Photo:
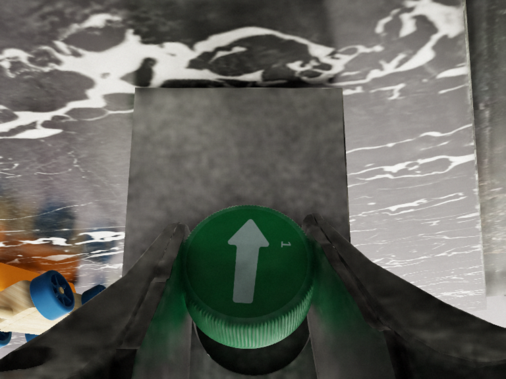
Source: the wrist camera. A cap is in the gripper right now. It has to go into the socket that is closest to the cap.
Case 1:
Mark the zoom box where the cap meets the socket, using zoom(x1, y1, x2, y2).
zoom(90, 99, 370, 379)
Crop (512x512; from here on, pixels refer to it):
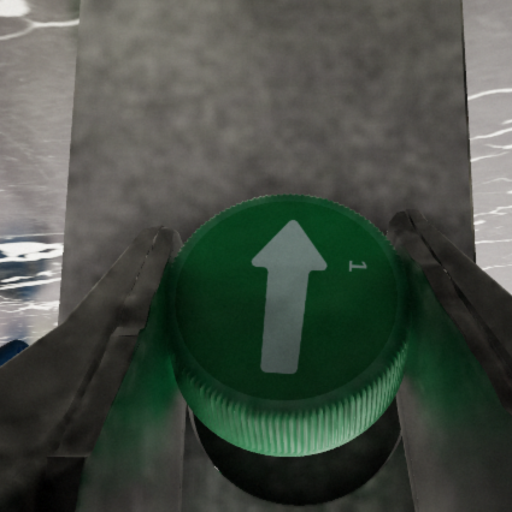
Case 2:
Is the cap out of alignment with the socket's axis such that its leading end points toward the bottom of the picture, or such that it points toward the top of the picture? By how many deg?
Down, 15 deg
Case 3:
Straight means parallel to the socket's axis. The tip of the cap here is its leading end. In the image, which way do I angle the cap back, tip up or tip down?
Tip up
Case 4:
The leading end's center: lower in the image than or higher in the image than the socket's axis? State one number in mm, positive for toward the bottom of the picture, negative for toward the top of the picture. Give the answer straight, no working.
-3
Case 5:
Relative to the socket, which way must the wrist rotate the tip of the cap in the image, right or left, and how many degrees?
Left, 2 degrees
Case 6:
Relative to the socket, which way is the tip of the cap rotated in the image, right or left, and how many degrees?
Right, 2 degrees
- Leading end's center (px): (289,342)
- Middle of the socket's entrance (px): (298,388)
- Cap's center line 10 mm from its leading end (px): (286,306)
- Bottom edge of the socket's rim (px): (299,505)
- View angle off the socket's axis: 7 deg
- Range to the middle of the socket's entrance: 16.2 cm
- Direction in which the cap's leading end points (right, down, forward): [0.02, 0.56, 0.83]
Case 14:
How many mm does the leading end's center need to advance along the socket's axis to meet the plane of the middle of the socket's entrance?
Unclear from nearly end-on: probably 12 to 29 mm. A side view would settle it.
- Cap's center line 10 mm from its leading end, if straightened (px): (289,328)
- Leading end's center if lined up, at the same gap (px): (299,366)
